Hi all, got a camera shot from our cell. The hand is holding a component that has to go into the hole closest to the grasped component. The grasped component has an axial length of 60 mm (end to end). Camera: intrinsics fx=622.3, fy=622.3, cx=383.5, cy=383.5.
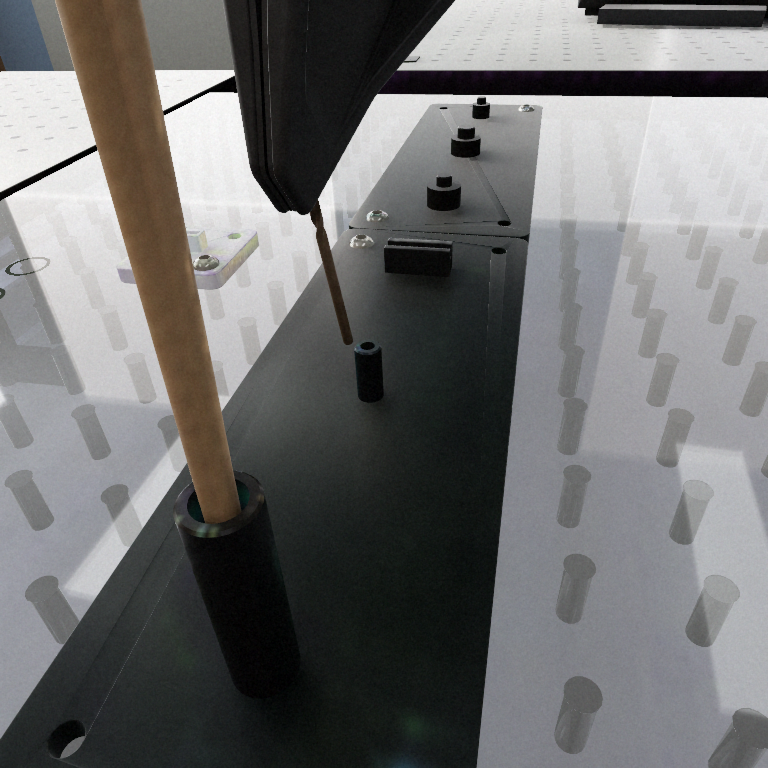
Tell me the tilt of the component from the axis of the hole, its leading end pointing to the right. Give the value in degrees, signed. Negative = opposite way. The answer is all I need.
+7

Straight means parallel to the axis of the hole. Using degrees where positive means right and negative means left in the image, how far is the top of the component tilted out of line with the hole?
-7°

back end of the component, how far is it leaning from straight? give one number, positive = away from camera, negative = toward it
-9°

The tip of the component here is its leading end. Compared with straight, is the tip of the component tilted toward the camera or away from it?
The tip is tilted 9° away from the camera.

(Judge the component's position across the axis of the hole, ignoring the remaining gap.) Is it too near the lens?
Yes

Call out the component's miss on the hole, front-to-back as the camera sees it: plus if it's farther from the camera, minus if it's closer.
-1.7 mm

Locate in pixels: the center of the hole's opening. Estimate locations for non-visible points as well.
[367, 345]

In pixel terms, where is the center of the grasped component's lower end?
[348, 342]

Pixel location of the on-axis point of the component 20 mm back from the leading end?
[330, 272]

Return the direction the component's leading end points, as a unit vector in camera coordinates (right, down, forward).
[0.14, 0.68, 0.72]

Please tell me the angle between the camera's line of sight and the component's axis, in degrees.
48

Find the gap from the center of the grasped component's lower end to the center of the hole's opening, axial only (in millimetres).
2.5

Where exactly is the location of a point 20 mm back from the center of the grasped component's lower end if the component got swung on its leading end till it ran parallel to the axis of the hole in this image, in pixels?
[341, 262]

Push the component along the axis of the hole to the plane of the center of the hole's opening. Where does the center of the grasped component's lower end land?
[349, 351]
